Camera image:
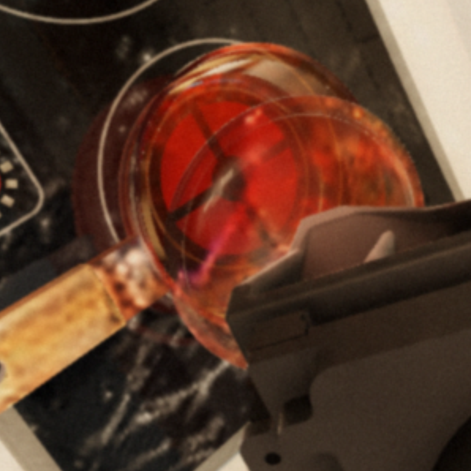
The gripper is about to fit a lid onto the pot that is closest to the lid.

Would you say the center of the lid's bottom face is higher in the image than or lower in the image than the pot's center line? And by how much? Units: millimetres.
lower, 15.3 mm
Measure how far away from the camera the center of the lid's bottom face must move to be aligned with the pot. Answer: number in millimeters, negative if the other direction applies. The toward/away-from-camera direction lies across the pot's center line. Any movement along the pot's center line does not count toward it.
-1.7
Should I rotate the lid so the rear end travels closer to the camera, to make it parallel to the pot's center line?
no
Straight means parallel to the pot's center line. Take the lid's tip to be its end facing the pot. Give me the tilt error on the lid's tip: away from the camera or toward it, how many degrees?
Away from the camera, 7°
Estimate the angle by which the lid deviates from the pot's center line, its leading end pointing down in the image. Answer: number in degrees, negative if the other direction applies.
-13
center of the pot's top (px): (271, 189)
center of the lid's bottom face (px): (302, 239)
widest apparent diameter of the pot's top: 278 px
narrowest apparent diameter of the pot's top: 239 px
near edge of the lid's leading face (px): (162, 242)
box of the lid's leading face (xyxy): [163, 94, 421, 372]
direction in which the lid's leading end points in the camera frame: [-0.46, -0.26, 0.85]
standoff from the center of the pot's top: 14.4 mm
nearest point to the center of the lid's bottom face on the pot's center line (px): (296, 187)
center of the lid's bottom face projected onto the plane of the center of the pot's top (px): (277, 238)
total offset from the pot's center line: 15.4 mm
